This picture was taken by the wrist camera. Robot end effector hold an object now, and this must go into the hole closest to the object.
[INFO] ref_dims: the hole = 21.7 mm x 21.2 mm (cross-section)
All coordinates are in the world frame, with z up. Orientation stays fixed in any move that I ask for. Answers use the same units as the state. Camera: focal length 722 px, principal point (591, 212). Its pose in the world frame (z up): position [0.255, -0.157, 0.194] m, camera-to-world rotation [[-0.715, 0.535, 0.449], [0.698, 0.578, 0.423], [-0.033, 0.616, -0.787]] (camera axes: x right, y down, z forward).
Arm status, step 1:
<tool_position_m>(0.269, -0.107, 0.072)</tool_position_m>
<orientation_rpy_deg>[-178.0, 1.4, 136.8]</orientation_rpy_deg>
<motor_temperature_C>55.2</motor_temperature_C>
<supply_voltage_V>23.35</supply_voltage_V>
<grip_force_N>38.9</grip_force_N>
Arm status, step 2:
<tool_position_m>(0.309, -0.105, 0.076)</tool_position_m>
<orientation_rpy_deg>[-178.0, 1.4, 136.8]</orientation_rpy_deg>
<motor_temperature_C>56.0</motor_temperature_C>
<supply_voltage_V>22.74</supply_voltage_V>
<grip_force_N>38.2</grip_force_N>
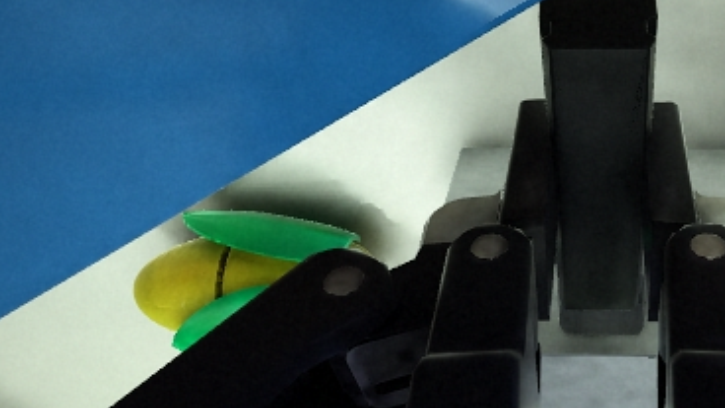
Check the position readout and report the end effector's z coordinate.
0.076
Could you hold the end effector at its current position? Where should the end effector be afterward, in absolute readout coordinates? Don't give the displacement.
(0.309, -0.105, 0.076)
